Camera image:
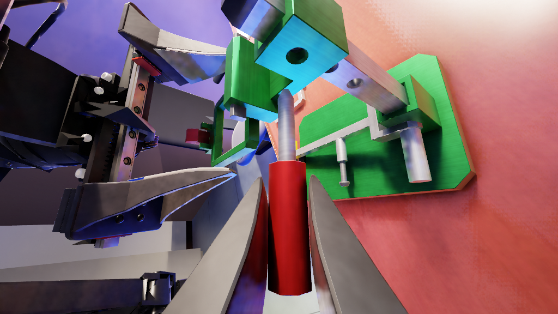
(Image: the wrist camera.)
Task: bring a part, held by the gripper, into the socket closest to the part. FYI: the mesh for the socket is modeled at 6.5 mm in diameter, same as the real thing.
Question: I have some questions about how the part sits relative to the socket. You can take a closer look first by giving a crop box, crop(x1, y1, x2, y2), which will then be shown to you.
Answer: crop(220, 20, 370, 170)
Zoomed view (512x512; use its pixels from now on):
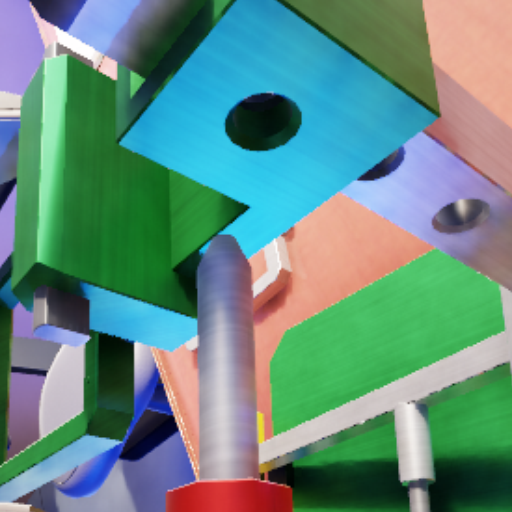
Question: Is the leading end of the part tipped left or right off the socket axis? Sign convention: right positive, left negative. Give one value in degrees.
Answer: 1
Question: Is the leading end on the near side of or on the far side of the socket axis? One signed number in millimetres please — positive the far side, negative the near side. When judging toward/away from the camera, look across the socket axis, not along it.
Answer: 2.5
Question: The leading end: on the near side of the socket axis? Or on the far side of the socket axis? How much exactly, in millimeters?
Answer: far side, 2.5 mm
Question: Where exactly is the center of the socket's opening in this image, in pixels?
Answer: (262, 122)
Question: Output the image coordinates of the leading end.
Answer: (223, 239)
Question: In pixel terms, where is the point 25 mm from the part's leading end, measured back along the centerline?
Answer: (228, 455)
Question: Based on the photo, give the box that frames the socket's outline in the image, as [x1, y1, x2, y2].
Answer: [232, 97, 293, 144]
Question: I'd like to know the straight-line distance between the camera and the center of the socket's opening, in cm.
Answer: 8.5 cm
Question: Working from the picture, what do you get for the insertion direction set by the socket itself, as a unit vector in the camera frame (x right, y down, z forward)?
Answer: [-0.04, -0.96, 0.28]
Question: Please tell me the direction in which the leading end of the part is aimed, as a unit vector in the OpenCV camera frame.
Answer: [-0.01, -0.96, 0.29]
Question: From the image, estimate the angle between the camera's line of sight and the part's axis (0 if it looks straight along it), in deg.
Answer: 55 deg
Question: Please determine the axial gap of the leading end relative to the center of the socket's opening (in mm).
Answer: 12.8 mm
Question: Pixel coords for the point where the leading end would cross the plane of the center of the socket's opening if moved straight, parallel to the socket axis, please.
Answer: (218, 143)
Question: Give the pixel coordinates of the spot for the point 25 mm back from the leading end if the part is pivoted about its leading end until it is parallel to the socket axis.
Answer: (235, 456)
